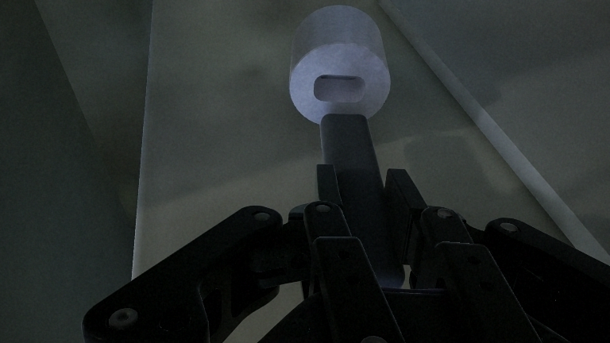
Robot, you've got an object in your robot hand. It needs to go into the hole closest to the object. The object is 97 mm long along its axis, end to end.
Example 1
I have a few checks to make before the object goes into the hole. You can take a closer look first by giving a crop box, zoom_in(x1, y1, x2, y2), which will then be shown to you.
zoom_in(250, 60, 510, 320)
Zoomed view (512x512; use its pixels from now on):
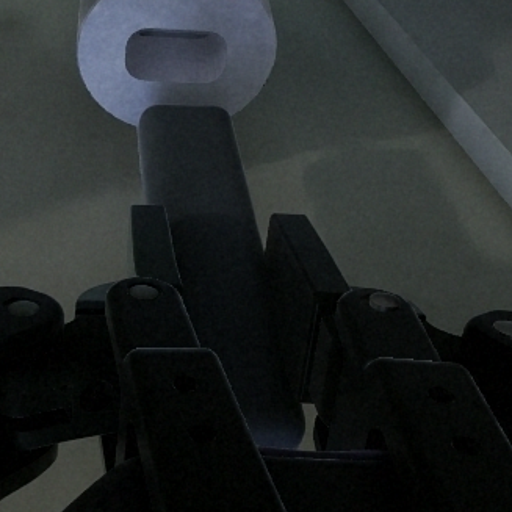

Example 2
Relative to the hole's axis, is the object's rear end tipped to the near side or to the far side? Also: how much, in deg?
1 deg to the near side

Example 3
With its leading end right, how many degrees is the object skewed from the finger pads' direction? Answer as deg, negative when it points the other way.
-3

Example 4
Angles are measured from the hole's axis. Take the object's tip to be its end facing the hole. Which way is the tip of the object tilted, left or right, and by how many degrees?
Left, 4 degrees

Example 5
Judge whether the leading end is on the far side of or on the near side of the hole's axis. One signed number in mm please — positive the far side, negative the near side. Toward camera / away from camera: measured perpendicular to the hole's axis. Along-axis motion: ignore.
+12.2
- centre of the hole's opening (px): [175, 56]
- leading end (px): [182, 118]
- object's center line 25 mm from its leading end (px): [193, 183]
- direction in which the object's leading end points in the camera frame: [-0.04, -0.70, 0.71]
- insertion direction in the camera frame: [0.02, -0.72, 0.69]
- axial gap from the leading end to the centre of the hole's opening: 10.5 mm
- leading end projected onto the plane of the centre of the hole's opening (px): [180, 93]
